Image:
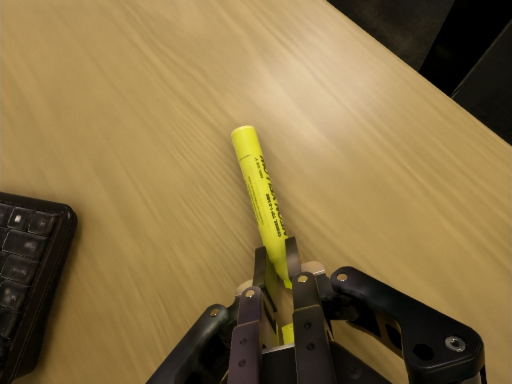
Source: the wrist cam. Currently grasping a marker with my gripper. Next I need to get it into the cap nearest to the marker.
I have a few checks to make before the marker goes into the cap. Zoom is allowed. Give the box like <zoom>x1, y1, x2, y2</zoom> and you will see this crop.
<zoom>240, 230, 360, 350</zoom>
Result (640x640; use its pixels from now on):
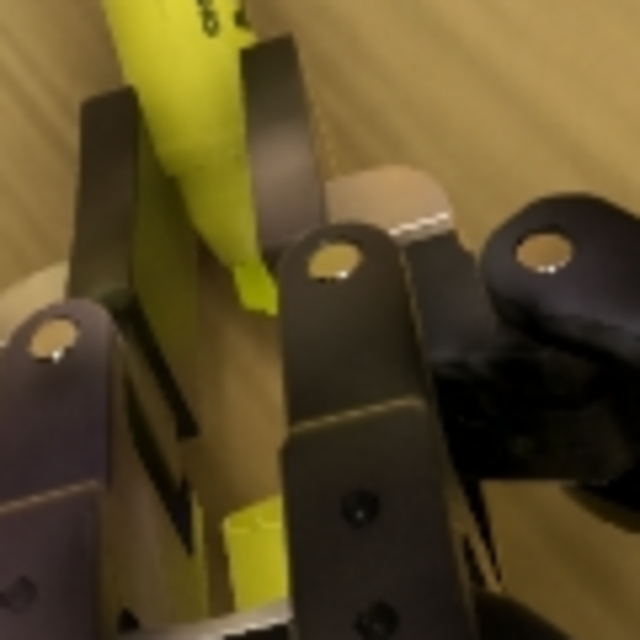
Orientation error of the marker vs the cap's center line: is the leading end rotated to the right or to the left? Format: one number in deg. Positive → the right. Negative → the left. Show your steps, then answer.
Leading end at [277, 318]
30 mm back along its center line: [202, 72]
If it were straight, that would be at [207, 71]
The difference has a component of 5.5 px to the left
At about 8.1 px/mm, that's 5.5 / 8.1 = 0.7 mm
Its back end leans asin(0.7 / 30) = 1° that way, so its leading end points to the right
Final answer: 1
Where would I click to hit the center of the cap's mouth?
[282, 509]
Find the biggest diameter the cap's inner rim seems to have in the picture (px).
111 px
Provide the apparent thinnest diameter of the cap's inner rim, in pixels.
24 px
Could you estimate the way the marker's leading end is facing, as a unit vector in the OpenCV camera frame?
[0.28, 0.94, -0.20]
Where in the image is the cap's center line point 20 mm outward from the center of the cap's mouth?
[234, 333]
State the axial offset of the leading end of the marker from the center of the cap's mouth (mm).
20.5 mm
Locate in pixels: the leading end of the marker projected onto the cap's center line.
[233, 329]
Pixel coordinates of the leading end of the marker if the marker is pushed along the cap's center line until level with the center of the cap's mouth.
[328, 500]
